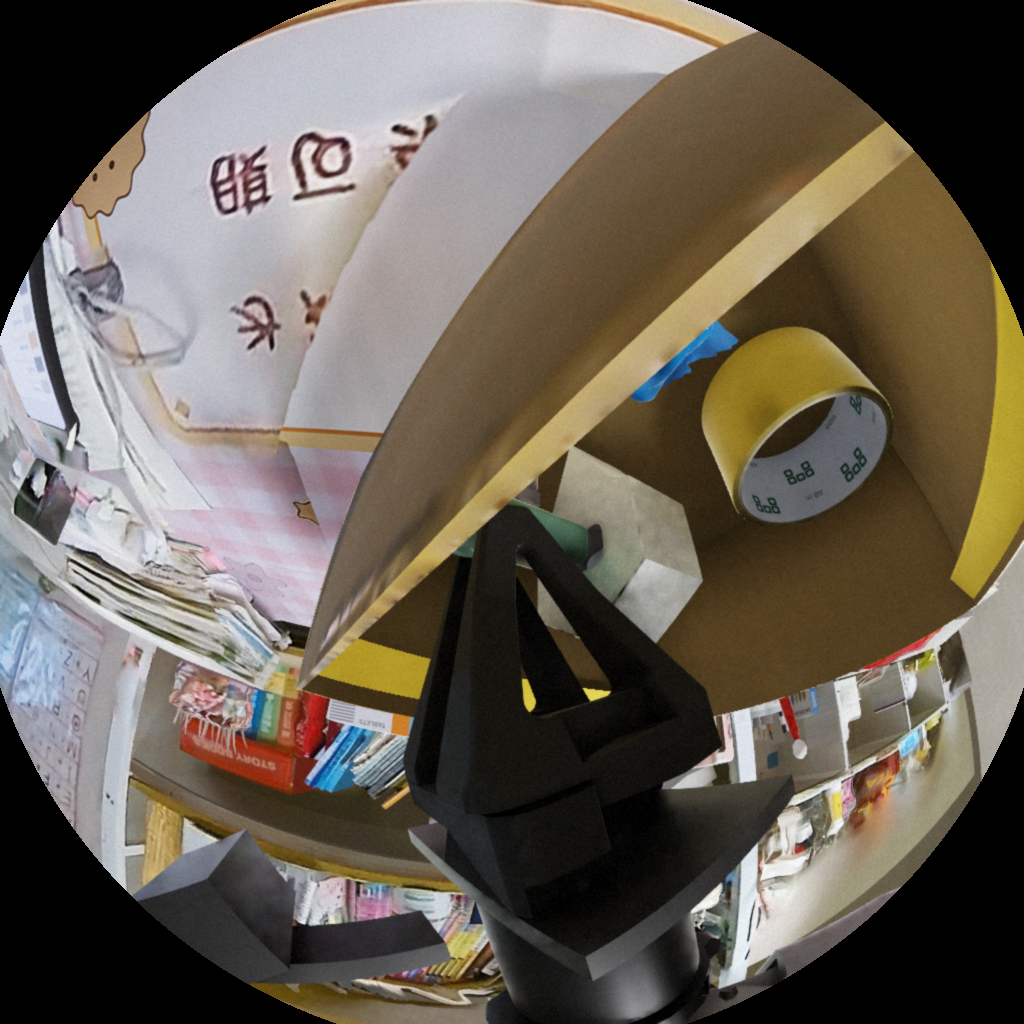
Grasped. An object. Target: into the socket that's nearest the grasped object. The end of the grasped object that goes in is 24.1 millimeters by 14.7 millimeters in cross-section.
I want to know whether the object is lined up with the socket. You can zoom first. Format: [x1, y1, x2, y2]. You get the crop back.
[530, 510, 630, 610]
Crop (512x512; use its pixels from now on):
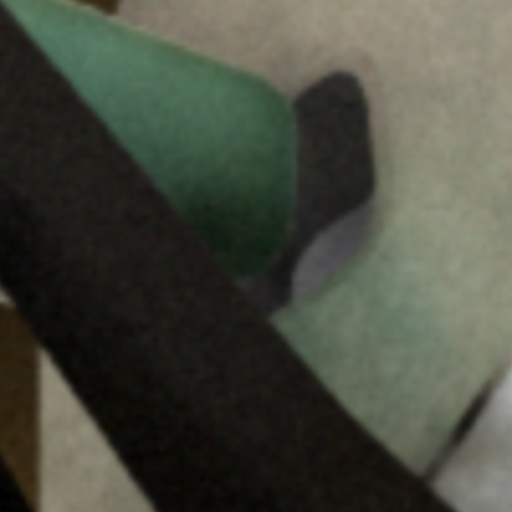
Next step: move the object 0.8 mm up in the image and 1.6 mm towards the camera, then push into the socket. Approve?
Not yet. Twist the object 13° counterclockwise, as seen from its tail end. Then make that move, and slide it straight in.
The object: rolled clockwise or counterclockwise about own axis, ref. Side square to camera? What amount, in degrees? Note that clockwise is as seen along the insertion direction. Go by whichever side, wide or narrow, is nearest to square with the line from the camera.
Counterclockwise, 25°
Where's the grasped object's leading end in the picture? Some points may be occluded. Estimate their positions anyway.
[219, 222]
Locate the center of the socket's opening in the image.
[256, 224]
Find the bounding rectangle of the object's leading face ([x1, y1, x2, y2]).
[131, 116, 315, 324]
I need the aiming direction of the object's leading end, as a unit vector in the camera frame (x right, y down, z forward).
[0.87, 0.32, 0.37]
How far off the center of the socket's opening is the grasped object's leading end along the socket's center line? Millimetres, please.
2.0 mm
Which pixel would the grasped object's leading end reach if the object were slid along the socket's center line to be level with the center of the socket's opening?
[241, 230]
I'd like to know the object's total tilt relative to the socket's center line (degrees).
0°
